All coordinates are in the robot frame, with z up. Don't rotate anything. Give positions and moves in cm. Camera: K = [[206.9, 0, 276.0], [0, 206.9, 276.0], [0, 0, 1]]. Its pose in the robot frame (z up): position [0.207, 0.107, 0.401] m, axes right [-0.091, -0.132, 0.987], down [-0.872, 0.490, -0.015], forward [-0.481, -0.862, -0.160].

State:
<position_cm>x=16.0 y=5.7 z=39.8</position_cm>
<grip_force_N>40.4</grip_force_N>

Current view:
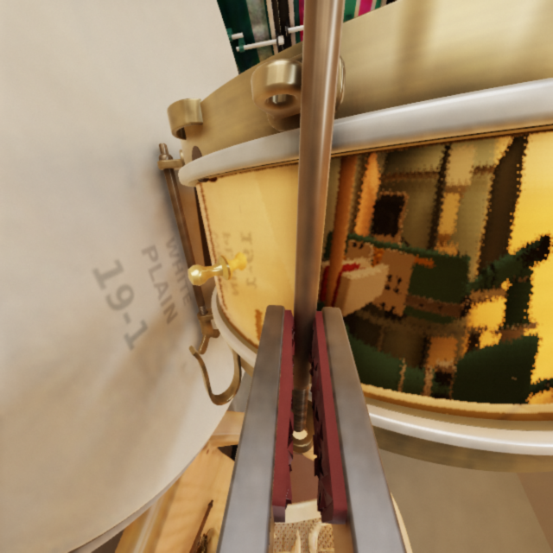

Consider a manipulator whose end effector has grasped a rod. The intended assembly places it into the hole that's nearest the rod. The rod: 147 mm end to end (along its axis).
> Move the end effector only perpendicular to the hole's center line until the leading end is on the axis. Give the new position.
x=16.0 y=5.7 z=39.9
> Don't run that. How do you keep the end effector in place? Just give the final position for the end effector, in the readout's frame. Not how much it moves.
x=16.0 y=5.7 z=39.8
